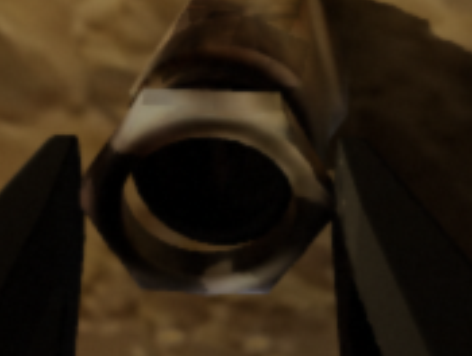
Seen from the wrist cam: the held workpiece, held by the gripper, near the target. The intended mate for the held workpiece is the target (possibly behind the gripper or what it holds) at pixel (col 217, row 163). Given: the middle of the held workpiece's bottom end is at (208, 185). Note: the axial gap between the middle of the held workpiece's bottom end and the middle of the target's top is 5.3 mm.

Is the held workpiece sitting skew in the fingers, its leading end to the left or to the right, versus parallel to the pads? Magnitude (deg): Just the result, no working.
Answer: 0°

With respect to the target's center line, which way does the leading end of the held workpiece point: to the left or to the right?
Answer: left

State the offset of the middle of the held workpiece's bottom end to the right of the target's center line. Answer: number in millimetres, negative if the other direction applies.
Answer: 0

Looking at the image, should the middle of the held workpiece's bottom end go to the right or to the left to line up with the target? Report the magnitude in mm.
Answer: 0 mm

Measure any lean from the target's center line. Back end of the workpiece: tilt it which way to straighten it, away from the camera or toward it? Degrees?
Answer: Toward the camera, 10°

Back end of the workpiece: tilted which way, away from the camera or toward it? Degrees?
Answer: Away from the camera, 10°
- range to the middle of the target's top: 12.1 cm
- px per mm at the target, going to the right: 8.5
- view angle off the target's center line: 26°
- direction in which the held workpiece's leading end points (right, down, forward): [0.02, -0.43, 0.90]
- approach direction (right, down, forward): [0.15, -0.22, 0.96]
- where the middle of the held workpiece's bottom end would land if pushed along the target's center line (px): (214, 165)
